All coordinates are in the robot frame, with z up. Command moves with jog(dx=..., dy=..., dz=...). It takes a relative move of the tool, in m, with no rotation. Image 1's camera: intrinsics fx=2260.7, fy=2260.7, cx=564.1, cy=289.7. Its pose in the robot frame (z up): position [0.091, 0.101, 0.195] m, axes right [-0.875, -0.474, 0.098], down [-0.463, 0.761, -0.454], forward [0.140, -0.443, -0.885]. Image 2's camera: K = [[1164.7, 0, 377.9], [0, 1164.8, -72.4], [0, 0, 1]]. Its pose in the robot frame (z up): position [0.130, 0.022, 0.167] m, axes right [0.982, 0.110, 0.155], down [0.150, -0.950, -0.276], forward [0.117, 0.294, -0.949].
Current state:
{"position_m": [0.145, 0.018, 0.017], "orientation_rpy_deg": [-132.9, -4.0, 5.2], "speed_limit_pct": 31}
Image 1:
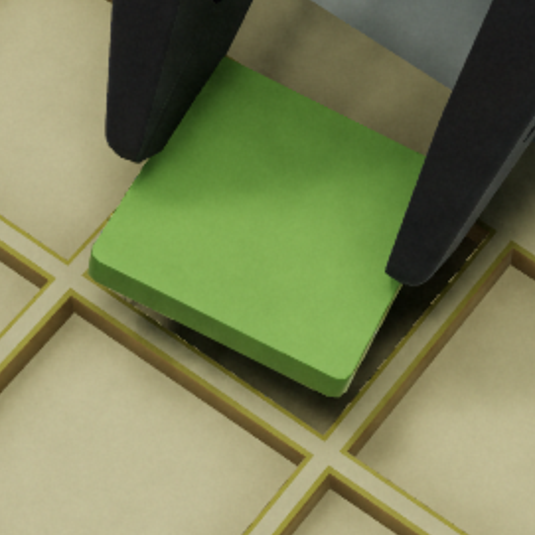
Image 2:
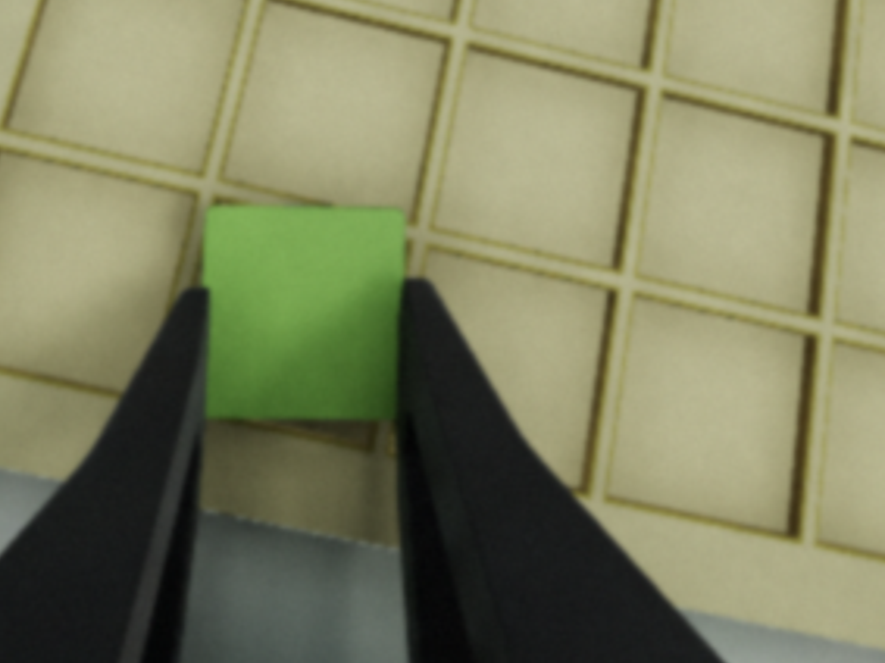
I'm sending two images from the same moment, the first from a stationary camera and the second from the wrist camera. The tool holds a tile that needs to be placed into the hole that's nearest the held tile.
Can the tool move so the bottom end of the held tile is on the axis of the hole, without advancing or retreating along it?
jog(dx=-0.001, dy=-0.002, dz=0.000)
